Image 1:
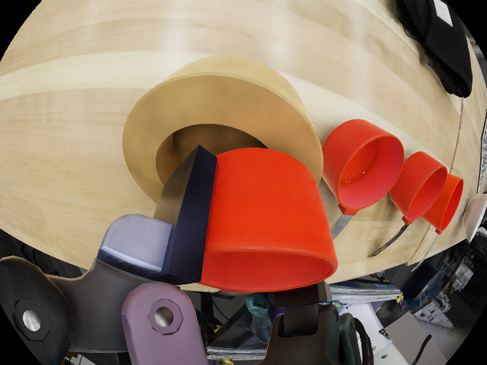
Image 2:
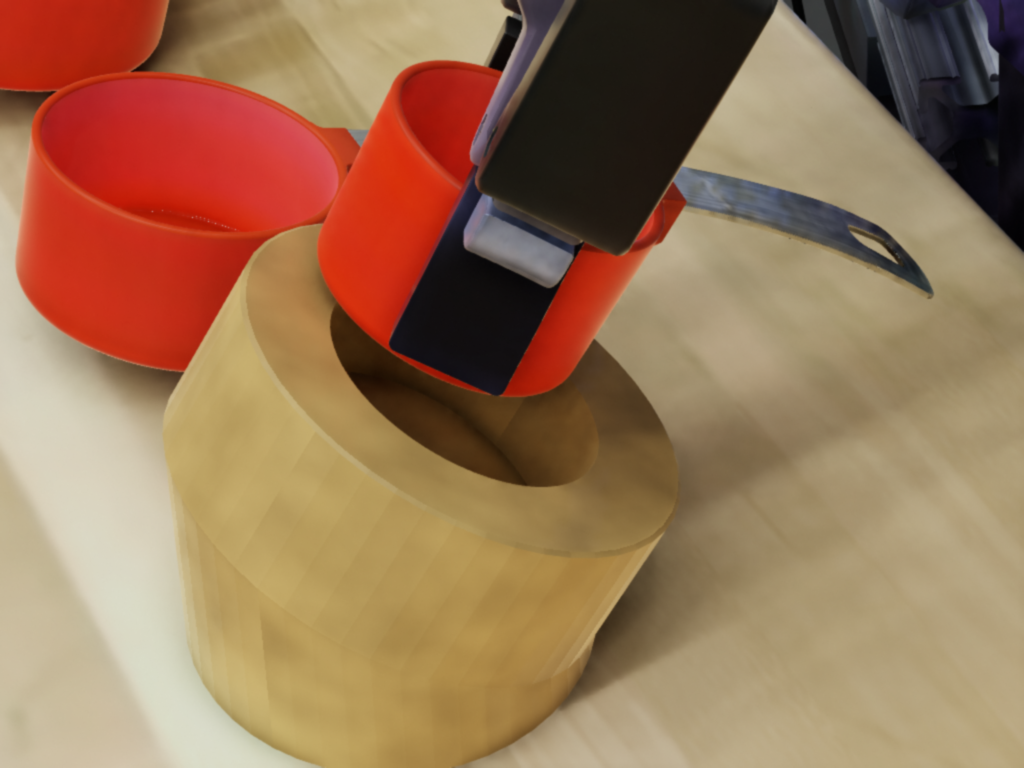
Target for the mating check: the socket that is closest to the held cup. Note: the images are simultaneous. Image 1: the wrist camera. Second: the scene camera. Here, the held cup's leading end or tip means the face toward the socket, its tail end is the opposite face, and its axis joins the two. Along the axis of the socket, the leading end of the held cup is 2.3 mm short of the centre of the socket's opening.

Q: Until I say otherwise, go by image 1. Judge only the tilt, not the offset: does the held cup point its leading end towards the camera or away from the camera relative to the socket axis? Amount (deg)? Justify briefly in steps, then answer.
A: Leading end at (254, 193)
30 mm back along its center line: (252, 264)
If it were straight, that would be at (249, 264)
The difference has a component of 0.2 px towards the camera
At about 0.99 px/mm, that's 0.2 / 0.99 = 0.2 mm
Its tail end leans asin(0.2 / 30) = 0° that way
So: 0 deg
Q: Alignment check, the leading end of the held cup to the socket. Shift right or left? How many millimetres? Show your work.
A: Leading end at (254, 193), socket at (215, 179)
Gap along the axis ≈ 2.3 mm
Pushed straight in, it lands at (254, 189)
Its miss has a component of 39.8 px right
Scale that way ≈ 2.41 px/mm
Offset = 39.8 / 2.41 = 16.5 mm
So: left, 16.5 mm
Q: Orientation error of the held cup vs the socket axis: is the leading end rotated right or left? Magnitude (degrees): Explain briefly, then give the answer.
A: Leading end at (254, 193)
30 mm back along its center line: (252, 264)
If it were straight, that would be at (249, 264)
The difference has a component of 2.4 px right
At about 3.03 px/mm, that's 2.4 / 3.03 = 0.8 mm
Its tail end leans asin(0.8 / 30) = 2° that way, so its leading end points left
So: left, 2 deg
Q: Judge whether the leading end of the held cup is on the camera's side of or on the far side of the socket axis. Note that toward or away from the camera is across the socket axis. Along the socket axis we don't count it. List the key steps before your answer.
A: Image 1: leading end at (254, 193), socket at (215, 179)
Image 2: leading end at (440, 310), socket at (465, 382)
Let g be the gap along the axis, d the offset away from image 1's camera, and s the offset to the right in image 1
s ≈ 16.5 mm
In image 1 it looks 1.8 mm out along the axis: 0.75 g + 0.66 d - 0.09 s = 1.8
In image 2 it looks -10.5 mm across the axis (right is positive): 0.68 d - 0.74 s = -10.5
Solving: g = 2.2 mm, d = 2.5 mm
So: far side
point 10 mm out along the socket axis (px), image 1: (211, 199)
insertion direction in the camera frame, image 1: [0.08, -0.74, 0.67]
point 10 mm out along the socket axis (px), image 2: (492, 339)
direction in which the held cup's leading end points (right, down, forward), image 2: [-0.45, 0.76, 0.47]
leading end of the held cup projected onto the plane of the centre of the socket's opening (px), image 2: (434, 320)
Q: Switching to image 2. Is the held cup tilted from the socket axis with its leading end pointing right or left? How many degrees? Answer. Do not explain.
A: right, 1 deg
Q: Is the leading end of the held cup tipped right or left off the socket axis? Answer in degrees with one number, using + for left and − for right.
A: -1
